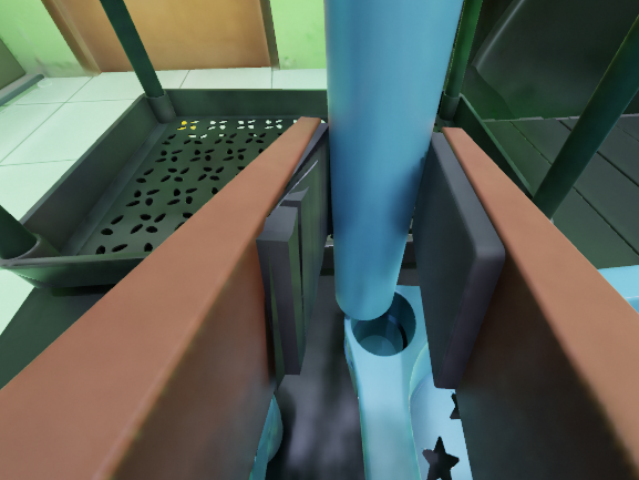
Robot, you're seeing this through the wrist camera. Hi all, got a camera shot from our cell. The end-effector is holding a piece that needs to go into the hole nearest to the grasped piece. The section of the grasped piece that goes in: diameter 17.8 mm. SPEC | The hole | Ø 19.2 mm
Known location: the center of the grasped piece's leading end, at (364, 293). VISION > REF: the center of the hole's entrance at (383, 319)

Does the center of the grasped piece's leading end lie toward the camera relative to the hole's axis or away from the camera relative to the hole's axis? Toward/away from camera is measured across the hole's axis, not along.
away
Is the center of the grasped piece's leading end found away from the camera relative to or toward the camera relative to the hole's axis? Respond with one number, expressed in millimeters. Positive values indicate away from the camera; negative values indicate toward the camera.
5.3
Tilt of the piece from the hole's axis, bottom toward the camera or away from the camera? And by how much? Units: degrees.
toward, 4.6°
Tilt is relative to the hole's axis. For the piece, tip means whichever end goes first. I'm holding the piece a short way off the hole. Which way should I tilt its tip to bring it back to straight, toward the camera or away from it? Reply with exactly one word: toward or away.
away
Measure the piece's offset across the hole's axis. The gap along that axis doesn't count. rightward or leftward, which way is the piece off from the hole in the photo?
leftward
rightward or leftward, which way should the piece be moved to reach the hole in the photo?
rightward
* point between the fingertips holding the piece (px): (376, 181)
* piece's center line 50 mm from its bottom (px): (377, 158)
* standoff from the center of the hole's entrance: 3.3 mm
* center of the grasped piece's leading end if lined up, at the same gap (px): (384, 314)
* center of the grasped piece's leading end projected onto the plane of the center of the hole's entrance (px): (363, 298)
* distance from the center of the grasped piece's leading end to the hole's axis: 8.5 mm
